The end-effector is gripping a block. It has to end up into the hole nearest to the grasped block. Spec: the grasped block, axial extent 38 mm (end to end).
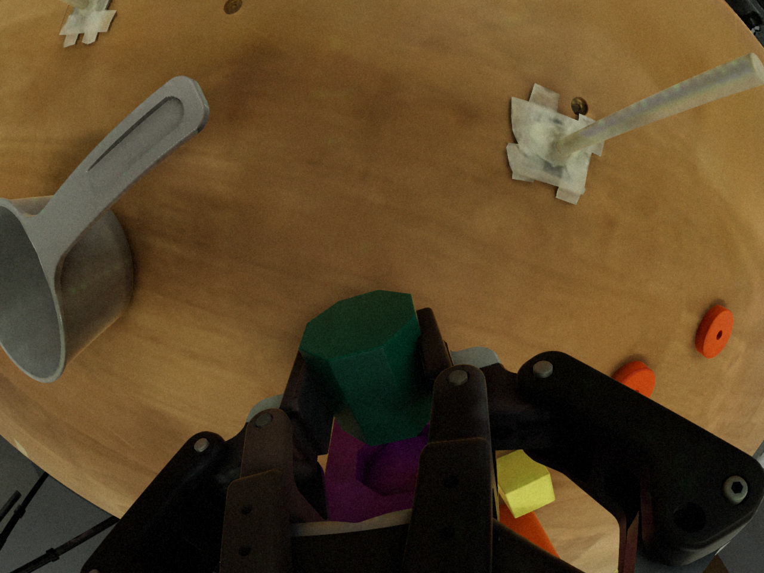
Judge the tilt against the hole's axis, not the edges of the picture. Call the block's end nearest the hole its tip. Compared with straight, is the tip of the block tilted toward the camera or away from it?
The tip is tilted 4° away from the camera.
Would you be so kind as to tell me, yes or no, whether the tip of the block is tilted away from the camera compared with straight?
Yes
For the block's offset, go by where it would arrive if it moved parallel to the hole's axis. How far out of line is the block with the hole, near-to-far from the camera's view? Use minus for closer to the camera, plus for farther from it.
+3.9 mm
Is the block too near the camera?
No
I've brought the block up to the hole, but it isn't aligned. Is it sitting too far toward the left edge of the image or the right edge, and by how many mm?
The right edge, 3.6 mm
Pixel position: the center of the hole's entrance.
[401, 455]
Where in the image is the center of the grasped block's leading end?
[390, 404]
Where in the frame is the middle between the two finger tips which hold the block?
[372, 346]
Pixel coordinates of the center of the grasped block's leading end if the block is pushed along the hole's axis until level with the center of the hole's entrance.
[407, 445]
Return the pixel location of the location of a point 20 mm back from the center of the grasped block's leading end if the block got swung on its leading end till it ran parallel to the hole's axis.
[373, 361]
